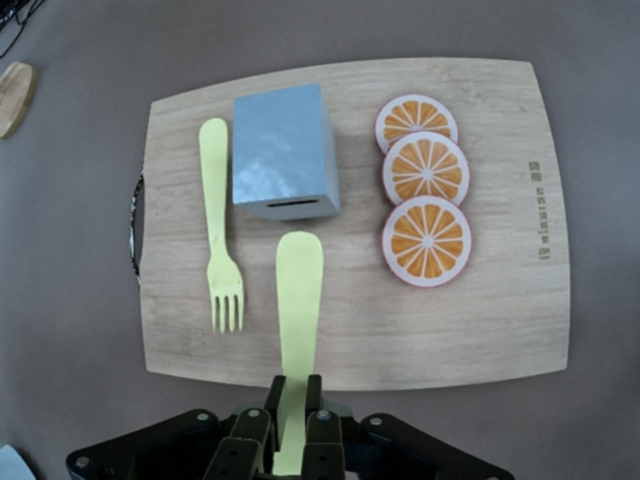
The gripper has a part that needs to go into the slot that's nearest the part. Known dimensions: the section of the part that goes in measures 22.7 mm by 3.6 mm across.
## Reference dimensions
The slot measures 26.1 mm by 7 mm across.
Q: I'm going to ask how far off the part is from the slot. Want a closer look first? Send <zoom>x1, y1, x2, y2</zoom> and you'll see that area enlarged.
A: <zoom>190, 190, 480, 480</zoom>
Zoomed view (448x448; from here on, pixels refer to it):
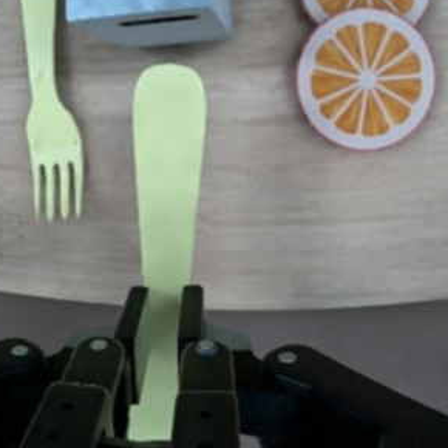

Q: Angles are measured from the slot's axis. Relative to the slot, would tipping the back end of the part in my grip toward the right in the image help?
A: Yes

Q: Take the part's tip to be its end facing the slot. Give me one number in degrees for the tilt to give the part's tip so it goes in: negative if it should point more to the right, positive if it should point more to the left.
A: +3.1°

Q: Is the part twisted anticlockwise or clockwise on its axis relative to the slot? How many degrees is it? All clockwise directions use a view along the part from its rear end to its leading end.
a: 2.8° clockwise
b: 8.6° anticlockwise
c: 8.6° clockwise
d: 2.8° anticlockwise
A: c

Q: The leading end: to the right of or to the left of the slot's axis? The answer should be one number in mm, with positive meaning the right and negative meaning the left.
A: 2.9

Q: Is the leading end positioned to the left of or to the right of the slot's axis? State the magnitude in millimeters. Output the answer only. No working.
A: 2.9 mm right

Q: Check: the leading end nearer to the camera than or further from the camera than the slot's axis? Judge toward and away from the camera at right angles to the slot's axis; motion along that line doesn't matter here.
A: Nearer

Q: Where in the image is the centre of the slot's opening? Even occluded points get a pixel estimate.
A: (157, 20)

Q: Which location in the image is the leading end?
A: (169, 63)

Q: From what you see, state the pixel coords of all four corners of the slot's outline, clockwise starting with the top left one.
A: (117, 23), (194, 14), (198, 18), (123, 26)

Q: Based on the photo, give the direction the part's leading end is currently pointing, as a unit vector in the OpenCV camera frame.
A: [-0.01, -1.00, 0.09]

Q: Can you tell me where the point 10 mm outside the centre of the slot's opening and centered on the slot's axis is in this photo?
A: (159, 50)

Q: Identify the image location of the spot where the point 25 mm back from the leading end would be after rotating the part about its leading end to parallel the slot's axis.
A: (174, 144)

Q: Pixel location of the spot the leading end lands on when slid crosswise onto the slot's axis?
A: (160, 67)

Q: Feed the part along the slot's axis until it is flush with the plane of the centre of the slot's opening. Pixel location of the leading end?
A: (166, 14)
